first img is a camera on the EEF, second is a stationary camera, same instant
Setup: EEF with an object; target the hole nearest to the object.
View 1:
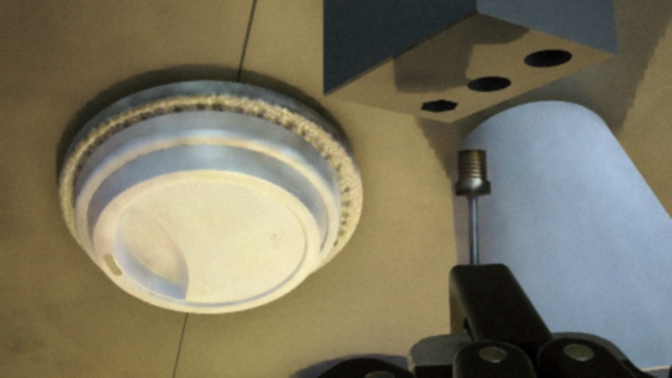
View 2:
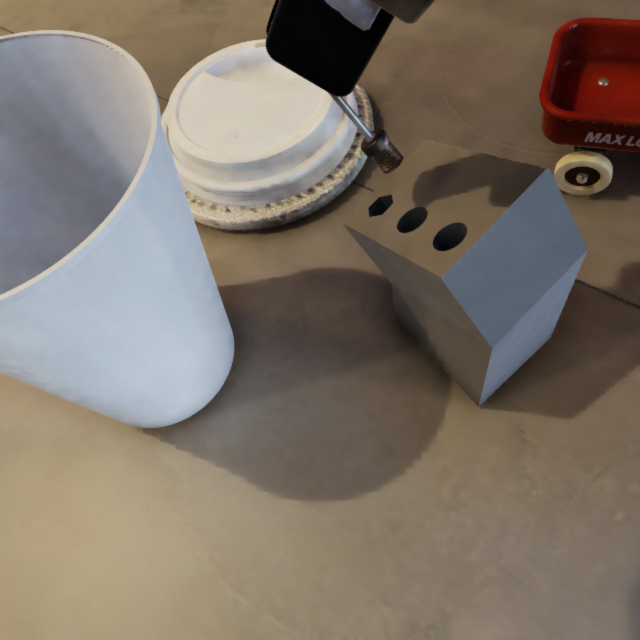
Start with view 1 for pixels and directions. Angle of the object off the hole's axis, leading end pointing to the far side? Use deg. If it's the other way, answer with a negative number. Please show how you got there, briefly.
If it were straight, the object would be seen about 74° from end-on
It's seen about 80° from end-on
Its back end leans 80 - 74 = 6° to the far side, so its leading end points to the near side
Answer: -6

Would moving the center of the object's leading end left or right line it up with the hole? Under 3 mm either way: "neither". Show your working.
Leading end at [471, 152], hole at [489, 84]
Gap along the axis ≈ 16.0 mm
Pushed straight in, it lands at [468, 81]
Its miss has a component of 20.4 px left
Scale that way ≈ 4.61 px/mm
Offset = 20.4 / 4.61 = 4.4 mm
Answer: Right

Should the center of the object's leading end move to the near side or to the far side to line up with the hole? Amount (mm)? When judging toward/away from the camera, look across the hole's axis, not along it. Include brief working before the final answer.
View 1: leading end at [471, 152], hole at [489, 84]
View 2: leading end at [392, 164], hole at [412, 219]
Let g be the gap along the axis, d the offset away from view 1's camera, and s the offset to the right in view 1
s ≈ -4.4 mm
In view 1 it looks 14.2 mm out along the axis: 0.94 g + 0.35 d = 14.2
In view 2 it looks 4.3 mm across the axis (right is positive): -0.87 d - 0.49 s = 4.3
Solving: g = 16.0 mm, d = -2.5 mm
Answer: 2.5 mm to the far side
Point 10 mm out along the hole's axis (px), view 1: [491, 127]
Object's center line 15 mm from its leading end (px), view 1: [473, 221]
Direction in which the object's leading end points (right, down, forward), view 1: [0.00, -0.99, 0.13]
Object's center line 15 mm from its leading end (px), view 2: [358, 122]
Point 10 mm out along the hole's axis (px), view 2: [394, 194]
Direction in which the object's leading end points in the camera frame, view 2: [0.65, 0.58, 0.50]
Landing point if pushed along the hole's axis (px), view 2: [421, 206]
